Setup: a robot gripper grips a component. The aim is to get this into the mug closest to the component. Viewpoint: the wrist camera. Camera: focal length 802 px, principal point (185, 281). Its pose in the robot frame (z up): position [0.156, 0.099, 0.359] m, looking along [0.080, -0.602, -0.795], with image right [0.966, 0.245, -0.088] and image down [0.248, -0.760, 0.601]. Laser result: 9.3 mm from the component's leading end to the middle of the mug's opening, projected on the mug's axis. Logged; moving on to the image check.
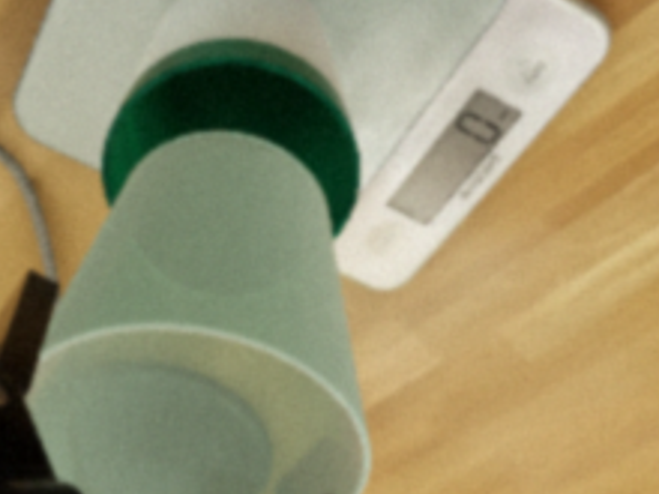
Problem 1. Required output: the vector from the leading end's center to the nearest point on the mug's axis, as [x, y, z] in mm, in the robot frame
[-0.8, 6.5, 0.0]
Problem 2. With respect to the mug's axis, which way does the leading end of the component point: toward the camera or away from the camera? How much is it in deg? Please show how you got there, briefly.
If it were straight, the component would be seen about 33° from end-on
It's seen about 37° from end-on
Its rear end leans 37 - 33 = 4° away from the camera, so its leading end points toward the camera
So: 4° toward
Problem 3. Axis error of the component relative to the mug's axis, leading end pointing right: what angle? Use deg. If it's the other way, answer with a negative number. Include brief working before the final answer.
Leading end at (224, 218)
50 mm back along its center line: (201, 344)
If it were straight, that would be at (213, 333)
The difference has a component of 10.9 px left
At about 4.25 px/mm, that's 10.9 / 4.25 = 2.6 mm
Its rear end leans asin(2.6 / 50) = 3° that way, so its leading end points right
So: 3
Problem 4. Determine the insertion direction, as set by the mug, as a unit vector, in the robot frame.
[0.00, 0.00, -1.00]
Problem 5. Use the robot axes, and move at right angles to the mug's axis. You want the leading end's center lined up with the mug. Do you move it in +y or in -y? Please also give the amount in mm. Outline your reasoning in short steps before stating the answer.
Move right ≈ 0.5 mm, along [0.98, 0.20, 0.00]
Move away from the camera ≈ -6.5 mm, along [0.20, -0.98, 0.00]
y: 0.5 × 0.2 + -6.5 × -0.98 = 6.5 mm
So: 6.5 mm +y
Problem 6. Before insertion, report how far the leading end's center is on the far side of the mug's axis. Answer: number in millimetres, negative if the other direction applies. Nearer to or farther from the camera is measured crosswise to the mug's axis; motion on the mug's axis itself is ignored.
6.5
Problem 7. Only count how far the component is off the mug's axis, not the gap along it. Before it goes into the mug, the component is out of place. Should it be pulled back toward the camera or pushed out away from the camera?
Pulled back
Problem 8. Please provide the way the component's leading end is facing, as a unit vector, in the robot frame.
[0.03, 0.09, -1.00]
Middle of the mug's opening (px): (229, 182)
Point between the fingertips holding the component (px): (179, 368)
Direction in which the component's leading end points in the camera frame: [0.14, -0.66, 0.74]
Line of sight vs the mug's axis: 30°
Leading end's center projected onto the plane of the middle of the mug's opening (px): (225, 201)
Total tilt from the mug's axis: 5°
